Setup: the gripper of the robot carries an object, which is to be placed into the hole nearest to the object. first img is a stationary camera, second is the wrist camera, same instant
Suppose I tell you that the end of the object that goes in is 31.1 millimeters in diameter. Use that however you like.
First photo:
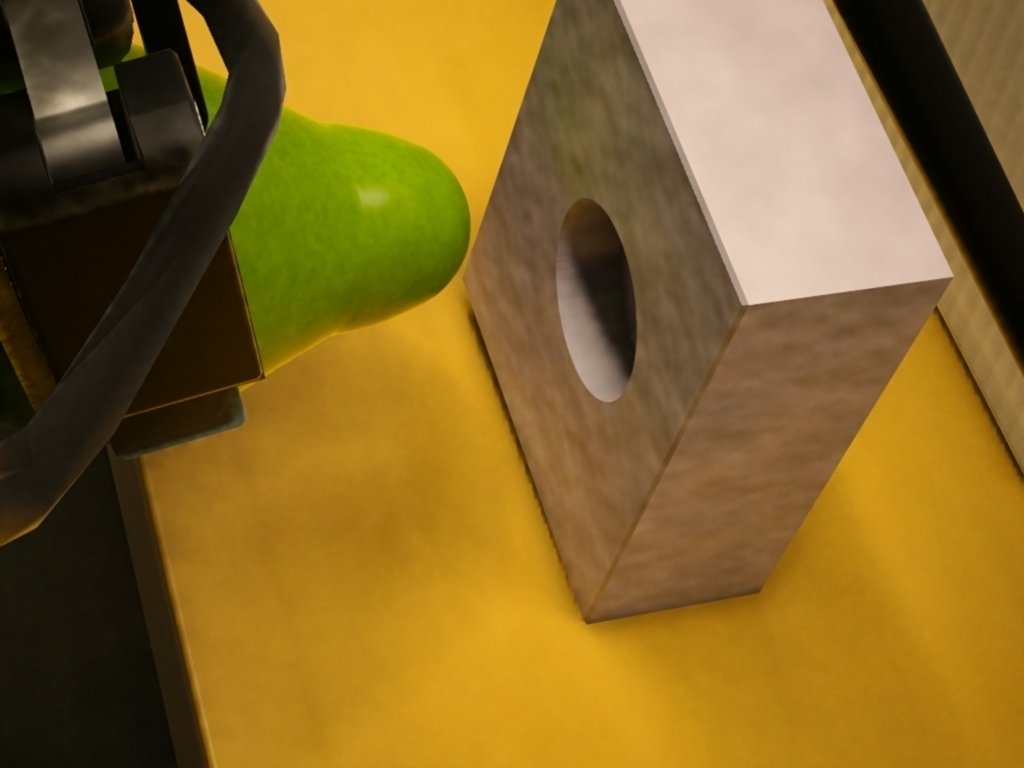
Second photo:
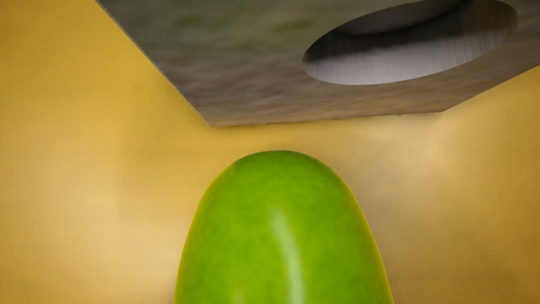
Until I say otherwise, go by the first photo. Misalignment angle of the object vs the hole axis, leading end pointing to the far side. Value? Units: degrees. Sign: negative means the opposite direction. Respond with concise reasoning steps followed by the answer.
If it were straight, the object would be seen about 71° from end-on
It's seen about 67° from end-on
Its rear end leans 71 - 67 = 4° to the near side, so its leading end points to the far side
Answer: +4
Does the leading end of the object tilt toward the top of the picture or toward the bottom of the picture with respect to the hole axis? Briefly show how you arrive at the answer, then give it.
Leading end at (460, 221)
30 mm back along its center line: (301, 230)
If it were straight, that would be at (298, 240)
The difference has a component of 9.8 px toward the top of the picture
At about 5.78 px/mm, that's 9.8 / 5.78 = 1.7 mm
Its rear end leans asin(1.7 / 30) = 3° that way, so its leading end points toward the bottom of the picture
Answer: Down
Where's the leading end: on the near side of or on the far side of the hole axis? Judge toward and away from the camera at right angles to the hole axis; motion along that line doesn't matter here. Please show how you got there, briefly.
The first photo: leading end at (460, 221), hole at (594, 300)
The second photo: leading end at (273, 154), hole at (399, 53)
Let g be the gap along the axis, d the offset away from the first photo's camera, and s the offset downward in the first photo
s ≈ -16.7 mm
In the first photo it looks 21.9 mm out along the axis: 0.93 g + 0.37 d + 0.01 s = 21.9
In the second photo it looks -24.4 mm across the axis (right is positive): -0.83 d + 0.55 s = -24.4
Solving: g = 16.4 mm, d = 18.3 mm
Answer: Far side
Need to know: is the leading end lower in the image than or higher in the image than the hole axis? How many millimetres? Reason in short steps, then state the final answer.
Leading end at (460, 221), hole at (594, 300)
Gap along the axis ≈ 16.4 mm
Pushed straight in, it lands at (545, 211)
Its miss has a component of 94.7 px toward the top of the picture
Scale that way ≈ 5.66 px/mm
Offset = 94.7 / 5.66 = 16.7 mm
Answer: Higher, 16.7 mm
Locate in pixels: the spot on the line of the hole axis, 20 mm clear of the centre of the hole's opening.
(487, 314)
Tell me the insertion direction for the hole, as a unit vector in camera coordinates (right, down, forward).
[0.93, -0.14, 0.34]
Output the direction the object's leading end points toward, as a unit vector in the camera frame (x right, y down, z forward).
[0.91, -0.08, 0.41]
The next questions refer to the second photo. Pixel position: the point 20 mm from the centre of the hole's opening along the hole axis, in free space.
(411, 162)
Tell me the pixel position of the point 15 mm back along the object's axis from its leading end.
(278, 234)
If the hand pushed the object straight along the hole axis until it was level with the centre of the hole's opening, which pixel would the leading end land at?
(267, 72)
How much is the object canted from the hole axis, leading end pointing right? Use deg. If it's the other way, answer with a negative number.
-1
